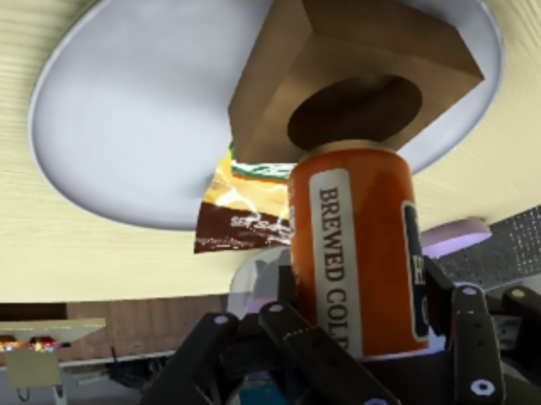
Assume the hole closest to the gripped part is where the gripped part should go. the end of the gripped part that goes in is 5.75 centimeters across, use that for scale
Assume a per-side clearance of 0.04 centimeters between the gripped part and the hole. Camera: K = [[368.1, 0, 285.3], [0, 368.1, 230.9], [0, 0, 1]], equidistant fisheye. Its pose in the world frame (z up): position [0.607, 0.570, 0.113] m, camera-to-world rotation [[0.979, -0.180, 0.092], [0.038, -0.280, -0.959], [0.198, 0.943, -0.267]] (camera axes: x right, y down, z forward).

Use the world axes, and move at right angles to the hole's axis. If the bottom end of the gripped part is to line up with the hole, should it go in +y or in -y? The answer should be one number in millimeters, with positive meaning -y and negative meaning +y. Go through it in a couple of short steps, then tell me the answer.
Move right ≈ 9.3 mm, along [0.94, 0.34, 0.00]
Move away from the camera ≈ -25.5 mm, along [0.34, -0.94, 0.00]
y: 9.3 × 0.34 + -25.5 × -0.94 = 27.1 mm
Answer: -27.1

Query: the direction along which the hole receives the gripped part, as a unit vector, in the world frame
[0.00, 0.00, -1.00]

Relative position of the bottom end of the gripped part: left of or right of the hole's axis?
Left

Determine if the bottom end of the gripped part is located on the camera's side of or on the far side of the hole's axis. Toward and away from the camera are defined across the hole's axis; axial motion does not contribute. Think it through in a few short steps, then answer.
Leading end at (347, 161), hole at (356, 119)
Gap along the axis ≈ 5.8 mm
Pushed straight in, it lands at (344, 150)
Its miss has a component of 26.4 px away from the camera
Scale that way ≈ 1.03 px/mm
Offset = 26.4 / 1.03 = 25.6 mm
Answer: Far side

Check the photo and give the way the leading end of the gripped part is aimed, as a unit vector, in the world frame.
[0.15, 0.05, -0.99]

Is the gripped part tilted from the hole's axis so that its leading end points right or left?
Right
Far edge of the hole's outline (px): (363, 148)
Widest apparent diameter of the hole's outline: 140 px
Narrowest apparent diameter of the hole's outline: 71 px
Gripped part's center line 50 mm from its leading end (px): (357, 267)
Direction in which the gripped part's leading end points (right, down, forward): [-0.05, -0.97, 0.23]
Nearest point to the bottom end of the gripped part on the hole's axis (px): (360, 131)
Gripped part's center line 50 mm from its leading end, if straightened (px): (375, 264)
